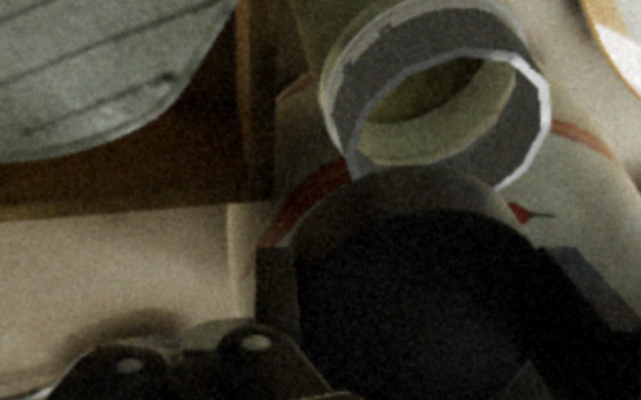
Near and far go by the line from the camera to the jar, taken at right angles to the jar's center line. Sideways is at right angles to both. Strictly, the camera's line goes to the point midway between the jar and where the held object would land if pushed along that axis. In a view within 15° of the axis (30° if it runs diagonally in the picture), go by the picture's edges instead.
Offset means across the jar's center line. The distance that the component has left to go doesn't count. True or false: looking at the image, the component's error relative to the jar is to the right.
False

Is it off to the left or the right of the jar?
left

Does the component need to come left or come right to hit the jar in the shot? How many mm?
Right, 19.1 mm

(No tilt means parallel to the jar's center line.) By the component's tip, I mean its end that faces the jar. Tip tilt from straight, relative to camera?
15° away from the camera.

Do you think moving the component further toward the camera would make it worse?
No
